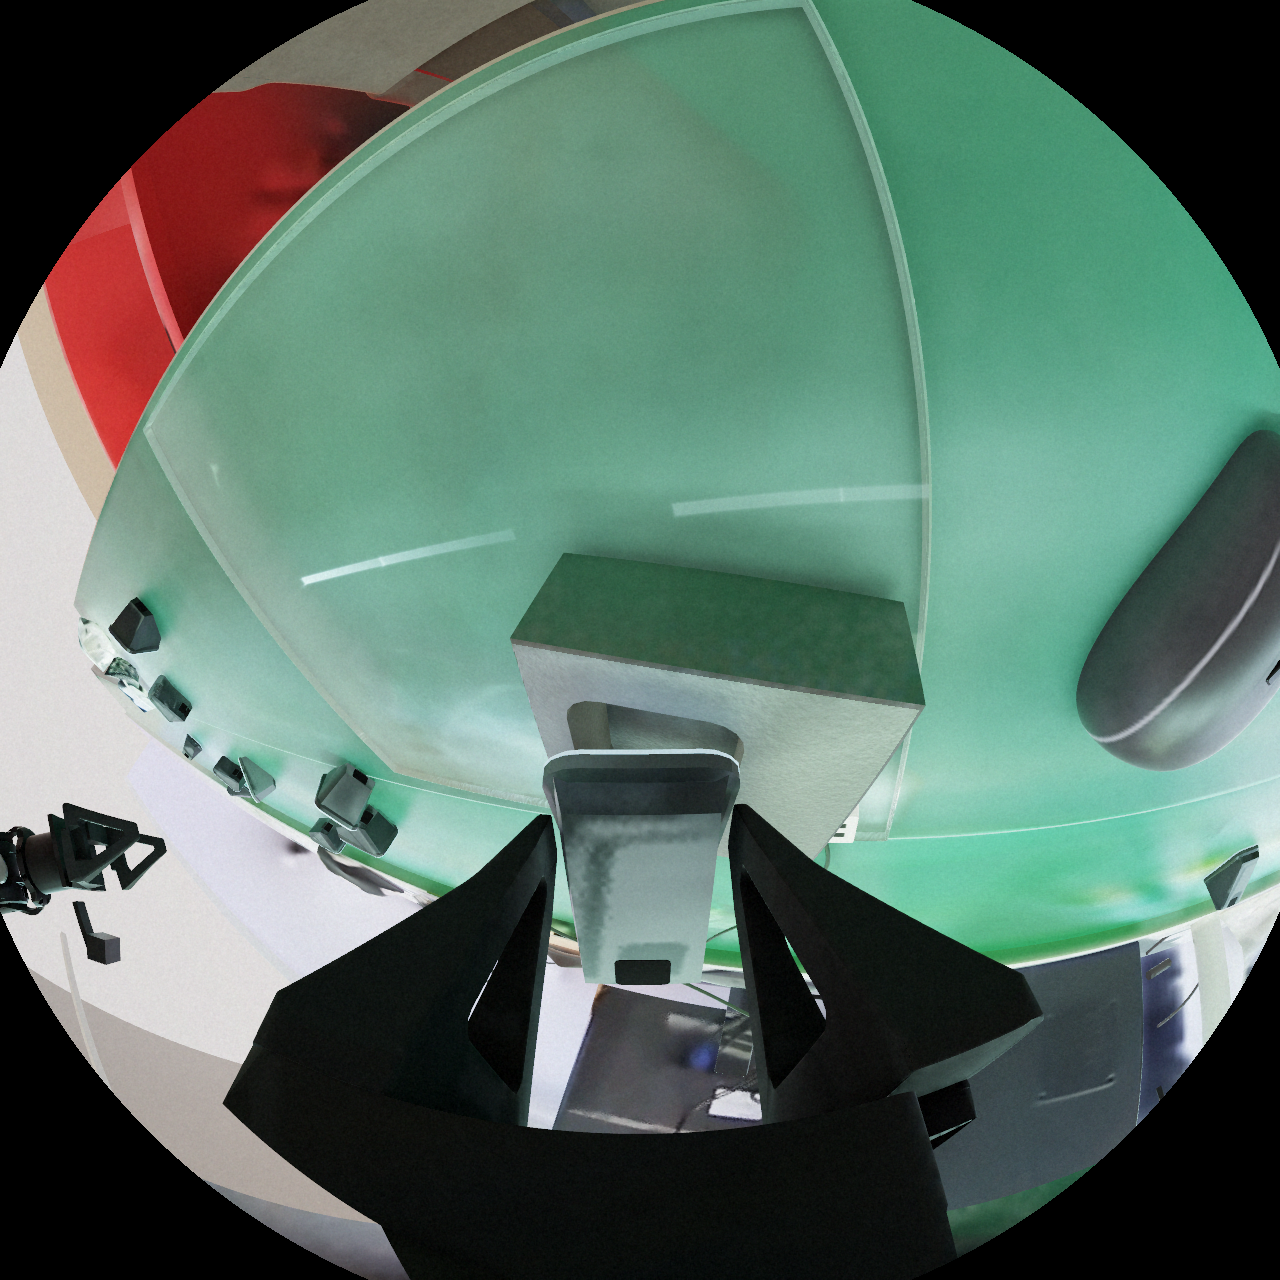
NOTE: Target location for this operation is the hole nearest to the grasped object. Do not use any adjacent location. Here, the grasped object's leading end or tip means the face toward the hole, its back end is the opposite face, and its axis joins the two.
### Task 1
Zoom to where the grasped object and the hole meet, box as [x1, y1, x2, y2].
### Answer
[390, 590, 870, 1070]
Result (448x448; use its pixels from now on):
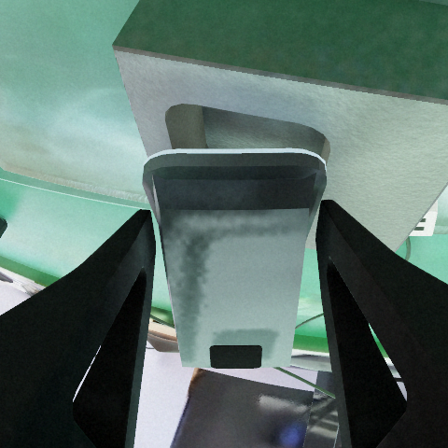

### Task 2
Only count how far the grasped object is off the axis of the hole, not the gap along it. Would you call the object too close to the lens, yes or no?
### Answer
Yes

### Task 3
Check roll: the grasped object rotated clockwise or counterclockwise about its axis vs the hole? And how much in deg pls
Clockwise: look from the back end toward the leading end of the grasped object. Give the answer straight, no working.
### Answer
Clockwise, 0.9°

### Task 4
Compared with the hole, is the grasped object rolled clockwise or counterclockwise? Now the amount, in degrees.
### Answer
Clockwise, 0.9°

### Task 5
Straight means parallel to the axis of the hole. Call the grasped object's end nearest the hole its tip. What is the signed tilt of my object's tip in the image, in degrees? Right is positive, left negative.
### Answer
-14.2°

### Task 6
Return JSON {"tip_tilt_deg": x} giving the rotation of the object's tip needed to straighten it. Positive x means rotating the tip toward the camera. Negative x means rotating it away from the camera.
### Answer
{"tip_tilt_deg": 1.6}

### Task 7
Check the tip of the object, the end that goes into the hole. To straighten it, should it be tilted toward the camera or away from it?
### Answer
Toward the camera

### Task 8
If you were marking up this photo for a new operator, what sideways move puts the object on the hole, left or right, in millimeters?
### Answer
Right, 1 mm

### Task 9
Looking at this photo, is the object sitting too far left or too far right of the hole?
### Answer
It's sitting too far left.

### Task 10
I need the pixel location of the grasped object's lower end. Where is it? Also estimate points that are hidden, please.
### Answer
(235, 209)

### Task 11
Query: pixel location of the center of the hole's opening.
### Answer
(245, 182)

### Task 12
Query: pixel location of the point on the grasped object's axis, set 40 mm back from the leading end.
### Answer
(235, 346)

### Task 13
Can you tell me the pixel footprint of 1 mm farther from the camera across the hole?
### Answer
1.5

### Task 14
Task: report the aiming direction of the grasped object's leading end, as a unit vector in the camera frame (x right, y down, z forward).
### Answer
[0.00, -0.71, 0.71]

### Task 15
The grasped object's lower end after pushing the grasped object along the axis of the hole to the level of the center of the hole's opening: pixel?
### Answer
(244, 176)

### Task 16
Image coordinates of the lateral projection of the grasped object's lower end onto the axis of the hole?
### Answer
(236, 214)
